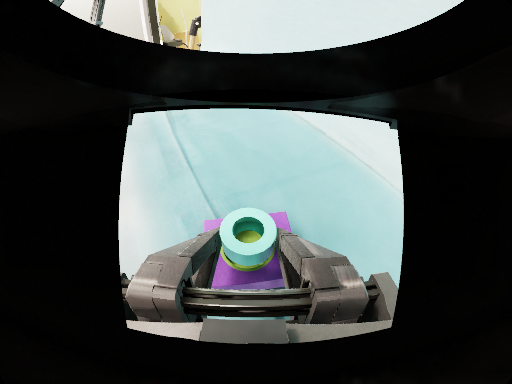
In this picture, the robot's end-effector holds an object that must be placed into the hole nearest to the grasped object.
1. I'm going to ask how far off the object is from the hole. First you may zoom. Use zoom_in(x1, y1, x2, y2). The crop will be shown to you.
zoom_in(190, 190, 290, 290)
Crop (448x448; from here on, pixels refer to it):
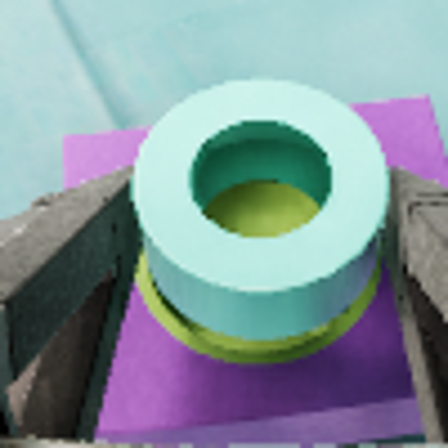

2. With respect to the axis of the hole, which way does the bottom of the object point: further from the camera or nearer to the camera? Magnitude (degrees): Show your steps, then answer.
If it were straight, the object would be seen about 28° from end-on
It's seen about 30° from end-on
Its top leans 30 - 28 = 2° further from the camera, so its bottom points nearer to the camera
So: nearer, 2 deg

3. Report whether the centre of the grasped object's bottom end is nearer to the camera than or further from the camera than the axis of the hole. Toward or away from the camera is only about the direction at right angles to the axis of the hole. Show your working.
Bottom at [261, 234], hole at [257, 247]
Gap along the axis ≈ 15.3 mm
Pushed straight in, it lands at [263, 270]
Its miss has a component of 22.8 px nearer to the camera
Scale that way ≈ 4.49 px/mm
Offset = 22.8 / 4.49 = 5.1 mm
So: nearer
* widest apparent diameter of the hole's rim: 223 px
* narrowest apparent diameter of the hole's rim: 196 px
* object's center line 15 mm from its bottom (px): [260, 189]
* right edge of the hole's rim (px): [369, 241]
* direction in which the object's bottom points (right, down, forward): [-0.02, 0.69, 0.72]
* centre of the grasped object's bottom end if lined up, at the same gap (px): [255, 210]
